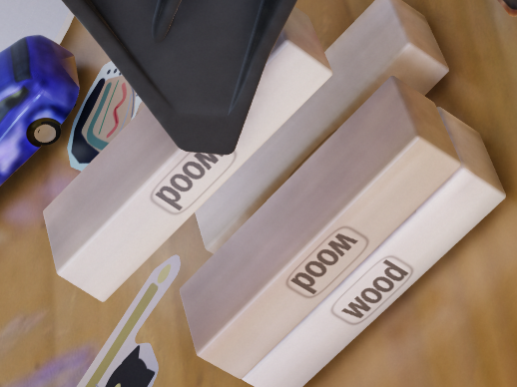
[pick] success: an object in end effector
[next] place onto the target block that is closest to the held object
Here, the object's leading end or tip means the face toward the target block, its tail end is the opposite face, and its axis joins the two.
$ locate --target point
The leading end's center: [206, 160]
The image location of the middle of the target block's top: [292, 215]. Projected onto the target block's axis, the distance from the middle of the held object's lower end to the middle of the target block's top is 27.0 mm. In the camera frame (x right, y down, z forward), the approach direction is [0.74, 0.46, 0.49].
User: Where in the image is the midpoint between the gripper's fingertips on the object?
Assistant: [193, 120]

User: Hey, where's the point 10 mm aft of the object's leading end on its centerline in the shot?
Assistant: [174, 138]

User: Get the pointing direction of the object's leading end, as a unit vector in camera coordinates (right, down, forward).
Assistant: [0.72, 0.49, 0.49]

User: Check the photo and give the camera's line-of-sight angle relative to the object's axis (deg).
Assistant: 60.0°

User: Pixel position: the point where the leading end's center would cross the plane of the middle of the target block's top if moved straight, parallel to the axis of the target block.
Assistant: [293, 213]

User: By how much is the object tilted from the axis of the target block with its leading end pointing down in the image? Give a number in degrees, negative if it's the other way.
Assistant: 2.4

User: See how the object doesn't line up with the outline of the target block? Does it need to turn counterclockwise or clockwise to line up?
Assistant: clockwise

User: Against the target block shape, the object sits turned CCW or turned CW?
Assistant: CCW
